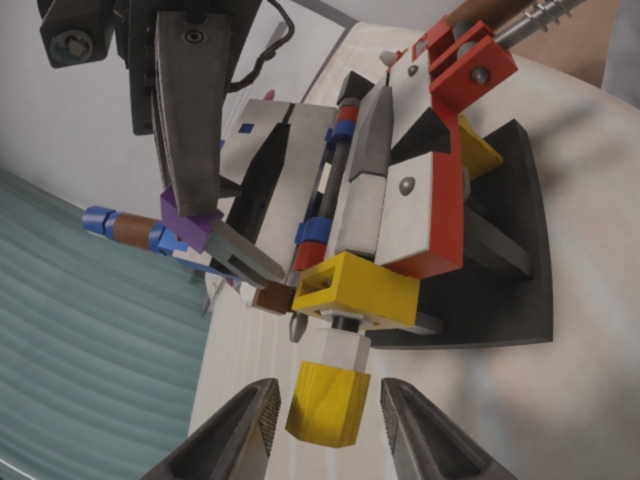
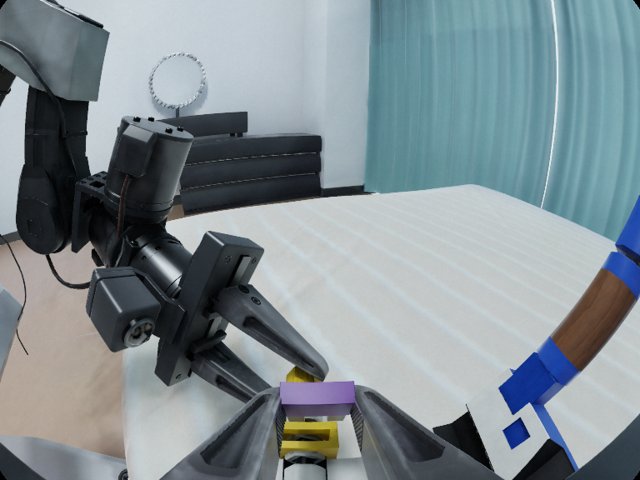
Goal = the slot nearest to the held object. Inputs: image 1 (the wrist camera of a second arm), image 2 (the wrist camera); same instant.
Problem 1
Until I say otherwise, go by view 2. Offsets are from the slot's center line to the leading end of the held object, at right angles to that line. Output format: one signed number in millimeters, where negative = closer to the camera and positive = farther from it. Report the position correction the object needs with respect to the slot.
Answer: -3.4
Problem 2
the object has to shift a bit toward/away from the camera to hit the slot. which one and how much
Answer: toward, 3.4 mm
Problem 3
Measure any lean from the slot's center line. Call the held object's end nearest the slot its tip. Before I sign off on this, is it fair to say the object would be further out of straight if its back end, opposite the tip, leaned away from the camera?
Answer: No
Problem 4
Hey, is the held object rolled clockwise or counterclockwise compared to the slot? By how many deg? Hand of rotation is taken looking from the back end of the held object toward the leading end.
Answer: 0°
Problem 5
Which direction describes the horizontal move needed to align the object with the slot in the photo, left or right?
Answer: Left
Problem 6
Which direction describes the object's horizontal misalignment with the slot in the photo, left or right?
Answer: Right
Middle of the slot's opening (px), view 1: (314,283)
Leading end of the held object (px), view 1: (273,283)
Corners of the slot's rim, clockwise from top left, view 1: (302,280), (335,266), (330,286), (297,296)
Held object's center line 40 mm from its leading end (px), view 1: (174,206)
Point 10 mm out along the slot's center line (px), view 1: (286,272)
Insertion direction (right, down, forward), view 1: [0.87, 0.37, 0.33]
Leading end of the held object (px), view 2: (315,419)
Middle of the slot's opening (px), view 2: (304,435)
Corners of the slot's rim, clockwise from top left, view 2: (278,429), (330,429), (331,440), (277,440)
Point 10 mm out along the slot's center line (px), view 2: (304,426)
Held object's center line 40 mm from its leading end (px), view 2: (317,395)
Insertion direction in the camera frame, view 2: [-0.03, 0.91, 0.42]
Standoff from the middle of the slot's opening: 11.8 mm
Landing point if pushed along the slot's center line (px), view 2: (315,429)
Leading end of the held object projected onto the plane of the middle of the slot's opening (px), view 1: (305,294)
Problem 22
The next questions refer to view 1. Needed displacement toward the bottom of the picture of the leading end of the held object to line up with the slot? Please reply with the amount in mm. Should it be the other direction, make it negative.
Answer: -4.6
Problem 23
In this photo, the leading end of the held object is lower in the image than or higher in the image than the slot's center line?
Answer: Lower
